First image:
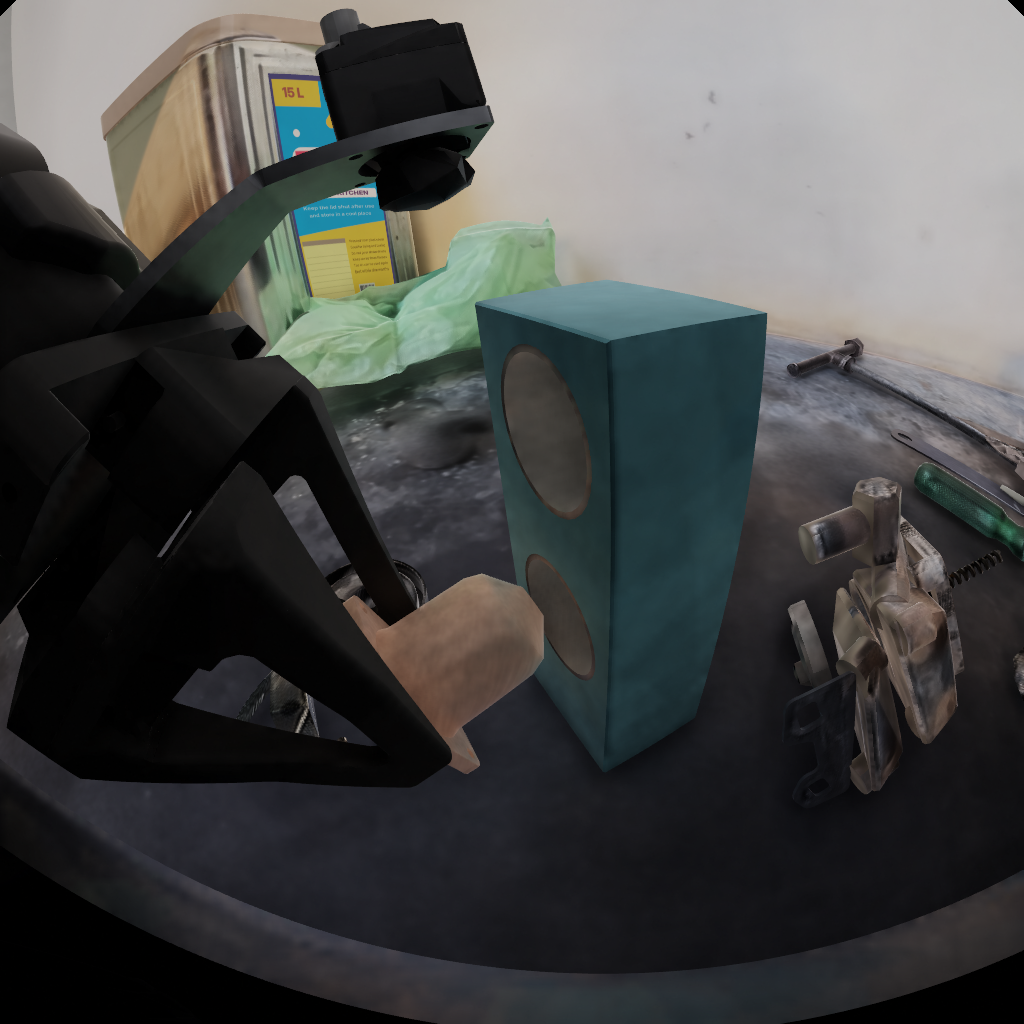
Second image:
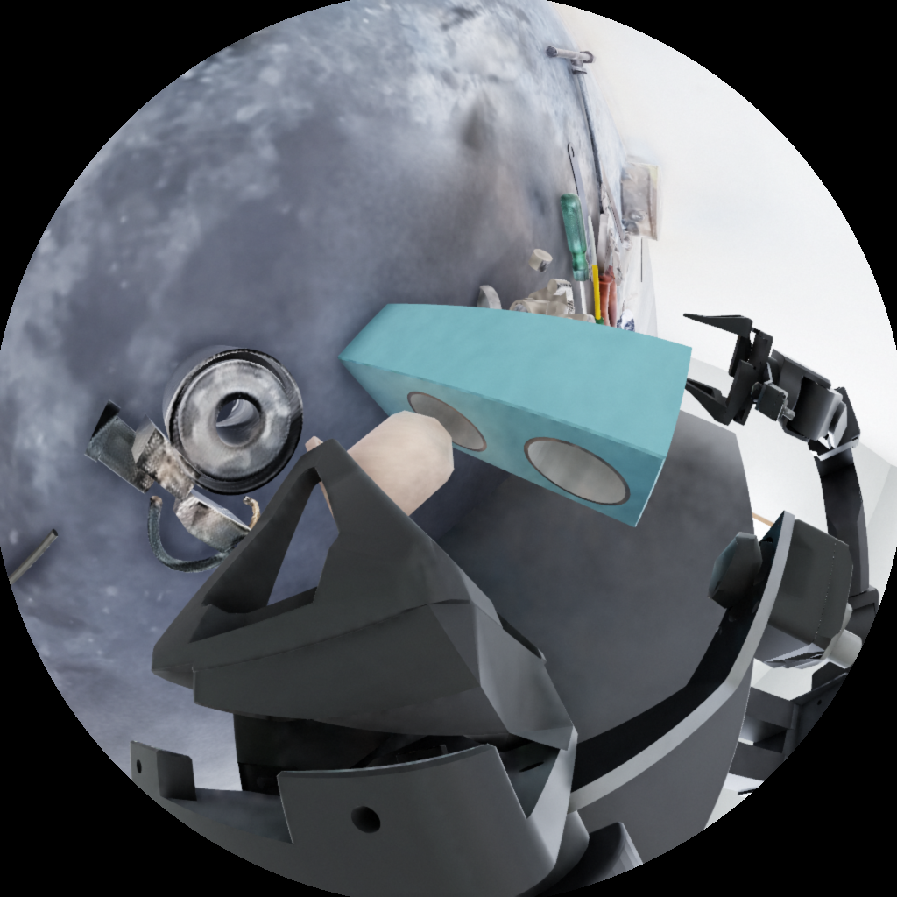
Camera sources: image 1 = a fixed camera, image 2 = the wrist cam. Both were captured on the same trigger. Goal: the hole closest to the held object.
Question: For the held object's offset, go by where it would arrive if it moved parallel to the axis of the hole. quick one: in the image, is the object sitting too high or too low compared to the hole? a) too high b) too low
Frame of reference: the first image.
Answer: a
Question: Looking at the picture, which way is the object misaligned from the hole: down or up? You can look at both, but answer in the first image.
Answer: Up
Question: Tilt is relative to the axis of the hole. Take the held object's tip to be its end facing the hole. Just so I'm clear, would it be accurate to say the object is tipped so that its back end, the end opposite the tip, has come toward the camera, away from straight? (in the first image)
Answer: No
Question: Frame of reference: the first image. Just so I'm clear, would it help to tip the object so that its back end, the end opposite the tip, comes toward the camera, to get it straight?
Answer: Yes
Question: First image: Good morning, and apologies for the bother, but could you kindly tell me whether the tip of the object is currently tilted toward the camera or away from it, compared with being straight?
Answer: Toward
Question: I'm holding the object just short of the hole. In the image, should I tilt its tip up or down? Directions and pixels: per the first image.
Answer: Down
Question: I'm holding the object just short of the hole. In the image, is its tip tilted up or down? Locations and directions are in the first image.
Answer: Up
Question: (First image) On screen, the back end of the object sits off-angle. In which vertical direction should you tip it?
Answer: Up
